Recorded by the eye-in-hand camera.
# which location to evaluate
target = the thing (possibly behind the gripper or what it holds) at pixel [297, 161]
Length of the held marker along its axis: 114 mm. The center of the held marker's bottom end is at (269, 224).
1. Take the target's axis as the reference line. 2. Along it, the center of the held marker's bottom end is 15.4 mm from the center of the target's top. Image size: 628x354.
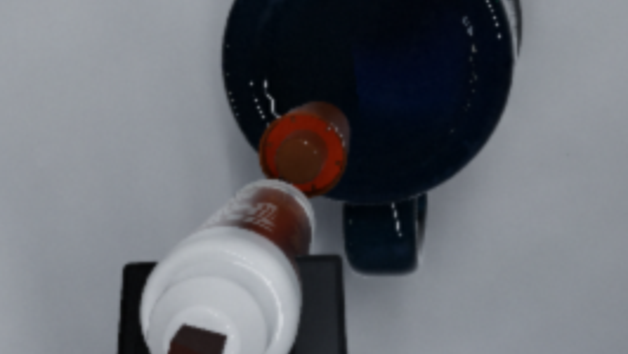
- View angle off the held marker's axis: 7 deg
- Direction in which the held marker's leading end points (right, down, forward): [0.09, -0.09, 0.99]
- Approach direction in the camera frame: [0.22, -0.29, 0.93]
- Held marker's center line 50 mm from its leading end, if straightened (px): (203, 325)
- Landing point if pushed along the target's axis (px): (284, 202)
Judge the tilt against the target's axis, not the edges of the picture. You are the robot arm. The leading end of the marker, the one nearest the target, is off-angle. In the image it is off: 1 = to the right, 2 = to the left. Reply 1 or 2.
2
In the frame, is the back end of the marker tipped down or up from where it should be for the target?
up
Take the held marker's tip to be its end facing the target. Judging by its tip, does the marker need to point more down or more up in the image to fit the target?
up
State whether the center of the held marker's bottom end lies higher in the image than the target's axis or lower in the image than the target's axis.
Lower
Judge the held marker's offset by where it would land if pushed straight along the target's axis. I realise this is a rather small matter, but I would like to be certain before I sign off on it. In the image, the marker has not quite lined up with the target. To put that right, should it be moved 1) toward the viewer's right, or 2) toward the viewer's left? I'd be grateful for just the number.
1
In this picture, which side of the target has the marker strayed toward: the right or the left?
It has strayed toward the left.
